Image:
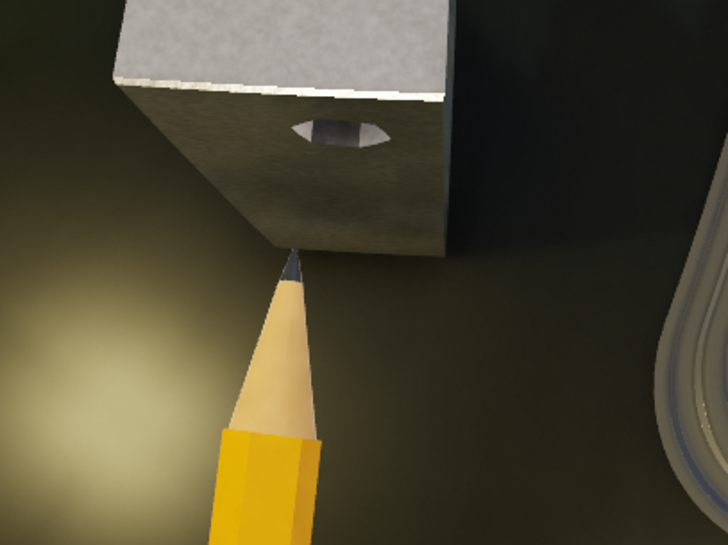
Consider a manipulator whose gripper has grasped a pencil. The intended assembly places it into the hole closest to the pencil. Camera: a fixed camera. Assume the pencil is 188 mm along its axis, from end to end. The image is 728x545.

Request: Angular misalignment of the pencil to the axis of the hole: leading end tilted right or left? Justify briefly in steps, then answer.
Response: Leading end at (295, 248)
20 mm back along its center line: (266, 482)
If it were straight, that would be at (275, 482)
The difference has a component of 8.2 px left
At about 12.48 px/mm, that's 8.2 / 12.48 = 0.7 mm
Its tail end leans asin(0.7 / 20) = 2° that way, so its leading end points right
Answer: right
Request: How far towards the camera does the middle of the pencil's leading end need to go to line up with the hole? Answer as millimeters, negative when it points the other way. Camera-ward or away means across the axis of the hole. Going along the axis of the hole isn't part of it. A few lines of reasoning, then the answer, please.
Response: Leading end at (295, 248), hole at (341, 133)
Gap along the axis ≈ 13.6 mm
Pushed straight in, it lands at (309, 98)
Its miss has a component of 32.3 px closer to the camera
Scale that way ≈ 3.1 px/mm
Offset = 32.3 / 3.1 = 10.4 mm
Answer: -10.4
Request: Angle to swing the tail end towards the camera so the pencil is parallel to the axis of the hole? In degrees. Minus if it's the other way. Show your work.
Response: If it were straight, the pencil would be seen about 81° from end-on
It's seen about 78° from end-on
Its tail end leans 81 - 78 = 3° closer to the camera, so its leading end points farther from the camera
Answer: -3
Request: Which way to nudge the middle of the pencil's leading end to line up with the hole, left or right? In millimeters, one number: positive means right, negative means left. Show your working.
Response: Leading end at (295, 248), hole at (341, 133)
Gap along the axis ≈ 13.6 mm
Pushed straight in, it lands at (309, 98)
Its miss has a component of 35.2 px left
Scale that way ≈ 10.66 px/mm
Offset = 35.2 / 10.66 = 3.3 mm
Answer: 3.3
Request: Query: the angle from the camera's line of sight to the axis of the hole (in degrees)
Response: 74 degrees
